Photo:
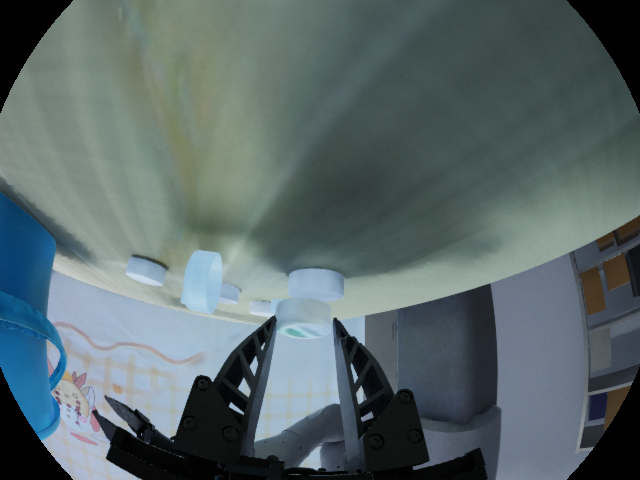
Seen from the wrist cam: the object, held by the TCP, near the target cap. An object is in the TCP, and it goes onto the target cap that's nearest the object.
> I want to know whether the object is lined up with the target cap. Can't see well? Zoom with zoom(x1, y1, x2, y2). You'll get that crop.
zoom(240, 250, 360, 370)
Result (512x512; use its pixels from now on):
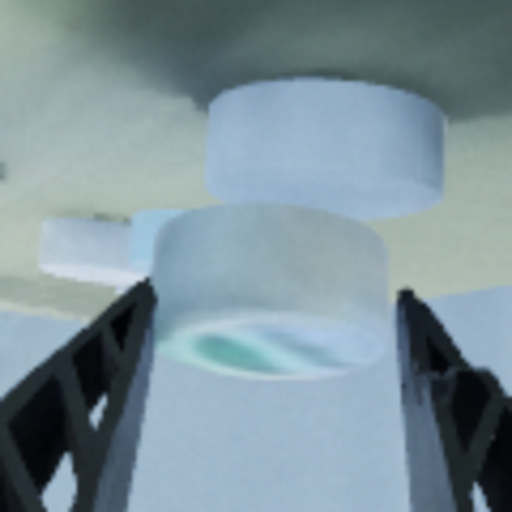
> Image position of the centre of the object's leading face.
(271, 250)
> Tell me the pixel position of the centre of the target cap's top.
(323, 200)
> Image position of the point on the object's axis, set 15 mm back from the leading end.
(266, 351)
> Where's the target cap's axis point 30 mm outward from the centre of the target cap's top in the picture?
(313, 411)
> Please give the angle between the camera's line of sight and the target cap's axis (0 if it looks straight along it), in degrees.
78°
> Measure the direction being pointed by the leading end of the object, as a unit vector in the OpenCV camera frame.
[0.02, -0.78, 0.63]
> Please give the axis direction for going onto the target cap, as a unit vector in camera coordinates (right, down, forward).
[0.04, -0.90, 0.43]
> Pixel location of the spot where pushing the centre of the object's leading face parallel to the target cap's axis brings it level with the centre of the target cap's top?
(274, 197)
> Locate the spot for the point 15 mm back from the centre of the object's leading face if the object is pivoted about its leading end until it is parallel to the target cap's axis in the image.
(265, 356)
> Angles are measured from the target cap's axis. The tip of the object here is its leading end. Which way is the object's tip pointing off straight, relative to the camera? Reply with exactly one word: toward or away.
away
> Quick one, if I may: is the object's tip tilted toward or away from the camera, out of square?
Away
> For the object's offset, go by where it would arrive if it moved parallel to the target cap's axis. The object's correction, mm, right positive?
7 mm
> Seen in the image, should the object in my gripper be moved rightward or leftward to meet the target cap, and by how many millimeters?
Rightward, 7 mm
